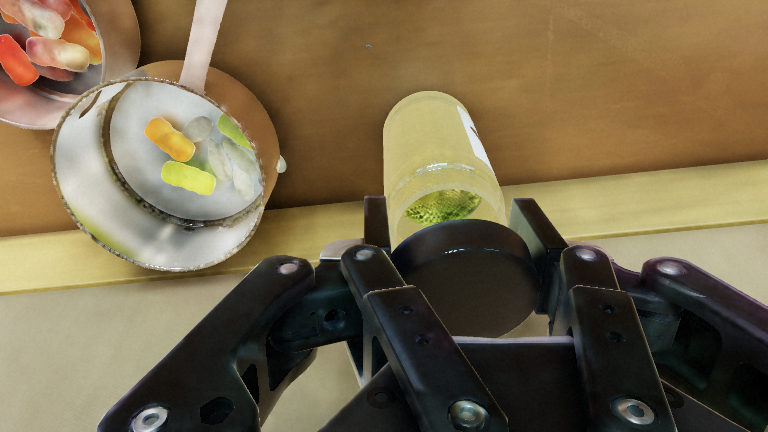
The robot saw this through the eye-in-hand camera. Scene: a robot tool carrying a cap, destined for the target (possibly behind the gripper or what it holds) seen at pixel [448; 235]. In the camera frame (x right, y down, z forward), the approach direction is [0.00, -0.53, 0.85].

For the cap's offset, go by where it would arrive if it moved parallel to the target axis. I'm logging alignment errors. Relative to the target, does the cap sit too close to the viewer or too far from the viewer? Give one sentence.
It sits too far from the viewer.

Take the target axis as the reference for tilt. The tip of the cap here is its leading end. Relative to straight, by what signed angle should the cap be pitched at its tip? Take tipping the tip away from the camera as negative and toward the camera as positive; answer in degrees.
-11°

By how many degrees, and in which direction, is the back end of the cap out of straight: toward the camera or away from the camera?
11°, away from the camera
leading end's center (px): [456, 272]
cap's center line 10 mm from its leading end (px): [462, 298]
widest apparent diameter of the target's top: 120 px
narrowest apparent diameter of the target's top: 98 px
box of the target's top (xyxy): [388, 183, 508, 282]
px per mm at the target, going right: 3.1
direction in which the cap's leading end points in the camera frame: [-0.06, -0.67, 0.74]
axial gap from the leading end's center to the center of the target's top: 15.6 mm
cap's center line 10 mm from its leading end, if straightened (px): [461, 294]
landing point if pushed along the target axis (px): [450, 242]
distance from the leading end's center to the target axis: 2.9 mm
